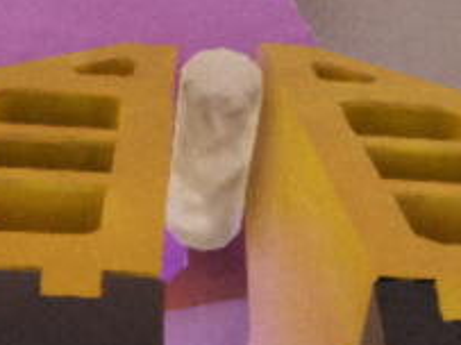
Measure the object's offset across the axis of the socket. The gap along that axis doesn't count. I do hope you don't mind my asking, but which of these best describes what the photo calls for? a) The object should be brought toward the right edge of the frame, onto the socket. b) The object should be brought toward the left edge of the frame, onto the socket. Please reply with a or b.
b
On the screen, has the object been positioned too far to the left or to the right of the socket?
It has been positioned too far to the right.
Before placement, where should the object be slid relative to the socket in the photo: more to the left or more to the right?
It should be slid more to the left.
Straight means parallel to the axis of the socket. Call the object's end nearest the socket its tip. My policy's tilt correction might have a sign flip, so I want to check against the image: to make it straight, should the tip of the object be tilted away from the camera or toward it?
The tip should be tilted toward the camera.
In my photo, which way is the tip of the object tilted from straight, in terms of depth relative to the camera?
Away from the camera
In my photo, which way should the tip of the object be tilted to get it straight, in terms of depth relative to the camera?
Toward the camera
